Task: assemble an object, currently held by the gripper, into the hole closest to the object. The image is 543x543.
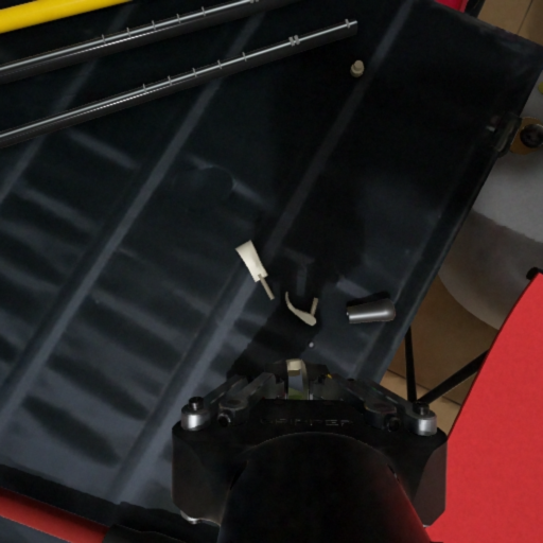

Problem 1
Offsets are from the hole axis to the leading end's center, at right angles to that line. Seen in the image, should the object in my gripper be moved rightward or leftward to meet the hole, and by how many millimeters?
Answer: Leftward, 2.7 mm
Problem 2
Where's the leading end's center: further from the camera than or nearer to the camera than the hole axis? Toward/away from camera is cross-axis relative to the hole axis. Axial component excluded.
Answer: further
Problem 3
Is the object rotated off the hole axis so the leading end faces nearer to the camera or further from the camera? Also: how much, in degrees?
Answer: 2 degrees nearer
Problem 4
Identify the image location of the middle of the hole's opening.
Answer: (292, 397)
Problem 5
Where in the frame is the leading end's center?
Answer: (294, 375)
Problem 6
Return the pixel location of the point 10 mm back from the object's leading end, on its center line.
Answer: (292, 360)
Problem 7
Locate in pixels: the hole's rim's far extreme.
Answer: (292, 395)
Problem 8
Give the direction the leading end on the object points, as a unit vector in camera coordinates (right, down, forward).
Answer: [0.11, 0.98, -0.15]
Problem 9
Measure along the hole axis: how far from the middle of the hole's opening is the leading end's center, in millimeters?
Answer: 12.3 mm
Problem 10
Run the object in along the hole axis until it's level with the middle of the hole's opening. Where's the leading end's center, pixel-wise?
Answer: (296, 394)
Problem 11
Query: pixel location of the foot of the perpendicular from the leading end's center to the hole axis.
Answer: (290, 378)
